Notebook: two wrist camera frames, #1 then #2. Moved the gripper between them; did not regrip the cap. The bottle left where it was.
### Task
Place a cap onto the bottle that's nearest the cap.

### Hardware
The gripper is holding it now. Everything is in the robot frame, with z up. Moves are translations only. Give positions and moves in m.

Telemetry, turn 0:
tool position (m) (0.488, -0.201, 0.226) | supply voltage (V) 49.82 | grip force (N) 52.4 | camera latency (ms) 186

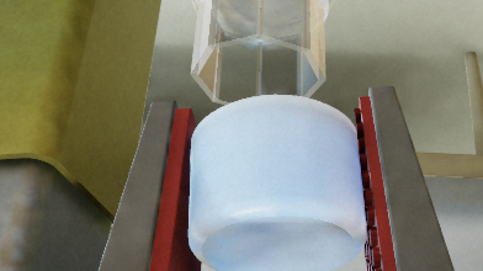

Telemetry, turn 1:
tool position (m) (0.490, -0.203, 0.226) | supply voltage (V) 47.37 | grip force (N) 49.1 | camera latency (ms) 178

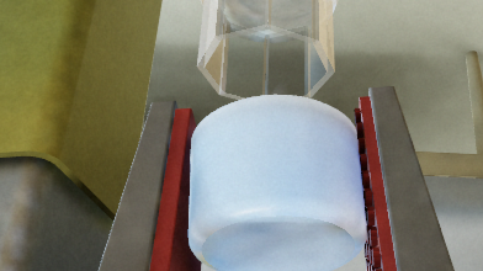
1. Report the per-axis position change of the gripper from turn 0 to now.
(0.002, -0.002, 0.000)

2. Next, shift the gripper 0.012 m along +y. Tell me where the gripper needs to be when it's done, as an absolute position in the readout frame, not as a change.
(0.490, -0.191, 0.226)

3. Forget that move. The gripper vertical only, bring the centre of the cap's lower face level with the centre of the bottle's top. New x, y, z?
(0.490, -0.203, 0.214)
